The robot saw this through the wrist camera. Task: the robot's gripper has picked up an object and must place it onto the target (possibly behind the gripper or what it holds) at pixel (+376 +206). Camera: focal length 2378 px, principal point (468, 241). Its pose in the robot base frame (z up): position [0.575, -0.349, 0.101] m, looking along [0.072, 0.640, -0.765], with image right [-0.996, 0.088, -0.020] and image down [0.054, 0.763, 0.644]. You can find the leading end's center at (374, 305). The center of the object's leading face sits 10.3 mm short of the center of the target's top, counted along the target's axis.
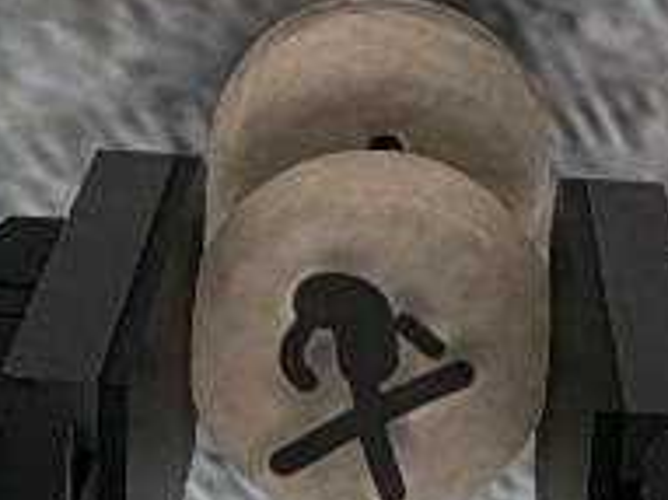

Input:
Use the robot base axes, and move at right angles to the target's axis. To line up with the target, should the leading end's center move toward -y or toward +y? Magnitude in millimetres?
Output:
-y, 0.4 mm

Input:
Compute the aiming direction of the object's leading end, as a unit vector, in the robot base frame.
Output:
[0.05, 0.30, -0.95]

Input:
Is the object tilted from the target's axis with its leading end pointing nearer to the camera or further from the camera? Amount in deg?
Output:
Further, 17.8°

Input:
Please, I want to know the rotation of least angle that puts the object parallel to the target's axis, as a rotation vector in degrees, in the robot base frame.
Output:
[-18, 3, 0]

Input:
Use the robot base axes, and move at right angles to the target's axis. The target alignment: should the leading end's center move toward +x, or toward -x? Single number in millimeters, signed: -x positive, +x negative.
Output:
-0.3

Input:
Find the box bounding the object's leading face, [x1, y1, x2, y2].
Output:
[202, 143, 546, 458]

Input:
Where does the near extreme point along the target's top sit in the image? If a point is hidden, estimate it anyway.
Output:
(386, 73)

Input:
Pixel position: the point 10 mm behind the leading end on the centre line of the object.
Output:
(369, 367)

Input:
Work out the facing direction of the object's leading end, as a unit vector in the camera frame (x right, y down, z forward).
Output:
[-0.01, -0.38, 0.92]

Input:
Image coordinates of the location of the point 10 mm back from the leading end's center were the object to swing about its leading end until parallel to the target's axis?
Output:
(366, 406)

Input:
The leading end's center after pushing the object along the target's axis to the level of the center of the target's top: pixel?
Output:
(381, 210)

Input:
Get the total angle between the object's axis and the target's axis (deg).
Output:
17.8°

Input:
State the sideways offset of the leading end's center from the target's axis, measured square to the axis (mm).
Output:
0.5 mm
